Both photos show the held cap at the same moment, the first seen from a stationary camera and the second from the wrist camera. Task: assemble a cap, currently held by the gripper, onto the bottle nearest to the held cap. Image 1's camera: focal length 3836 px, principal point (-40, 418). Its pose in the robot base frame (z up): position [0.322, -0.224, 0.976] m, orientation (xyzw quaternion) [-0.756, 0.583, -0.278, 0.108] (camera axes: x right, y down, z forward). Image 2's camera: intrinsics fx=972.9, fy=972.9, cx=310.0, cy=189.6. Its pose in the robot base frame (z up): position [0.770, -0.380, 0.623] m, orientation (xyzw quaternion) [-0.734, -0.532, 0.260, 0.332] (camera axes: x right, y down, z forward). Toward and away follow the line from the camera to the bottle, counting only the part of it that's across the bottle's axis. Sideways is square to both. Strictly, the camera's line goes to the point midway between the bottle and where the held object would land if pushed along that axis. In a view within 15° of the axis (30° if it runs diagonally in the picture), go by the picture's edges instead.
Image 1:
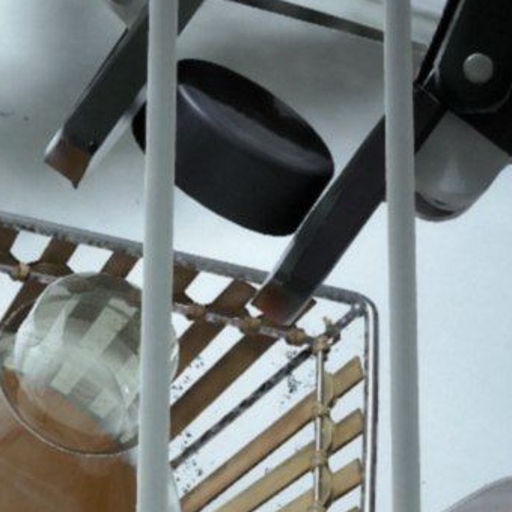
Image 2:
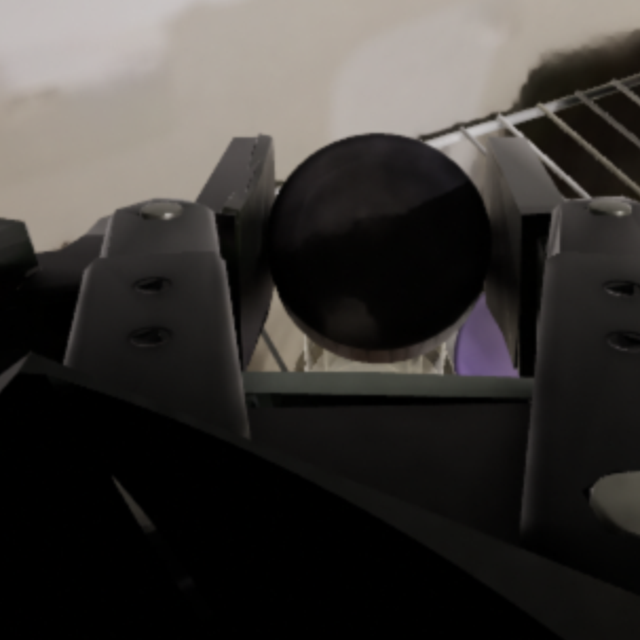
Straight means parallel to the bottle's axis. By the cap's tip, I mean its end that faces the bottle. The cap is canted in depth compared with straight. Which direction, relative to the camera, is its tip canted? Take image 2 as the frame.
Away from the camera

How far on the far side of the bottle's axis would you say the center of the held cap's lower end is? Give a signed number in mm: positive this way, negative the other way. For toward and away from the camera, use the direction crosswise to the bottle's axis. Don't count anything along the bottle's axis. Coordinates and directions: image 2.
-13.3
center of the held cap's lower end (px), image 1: (214, 175)
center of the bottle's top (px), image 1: (107, 335)
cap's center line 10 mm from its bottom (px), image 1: (250, 123)
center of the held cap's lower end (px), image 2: (377, 257)
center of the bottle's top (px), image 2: (374, 331)
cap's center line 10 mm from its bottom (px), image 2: (377, 238)
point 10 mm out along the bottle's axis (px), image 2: (375, 291)
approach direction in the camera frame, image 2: [0.03, 0.76, 0.64]
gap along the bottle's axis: 30.8 mm
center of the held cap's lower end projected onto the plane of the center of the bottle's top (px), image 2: (374, 393)
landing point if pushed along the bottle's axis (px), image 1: (146, 280)

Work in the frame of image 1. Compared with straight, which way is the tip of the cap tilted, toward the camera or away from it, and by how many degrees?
Toward the camera, 31.4°

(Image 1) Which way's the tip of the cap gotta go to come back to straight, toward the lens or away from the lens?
Away
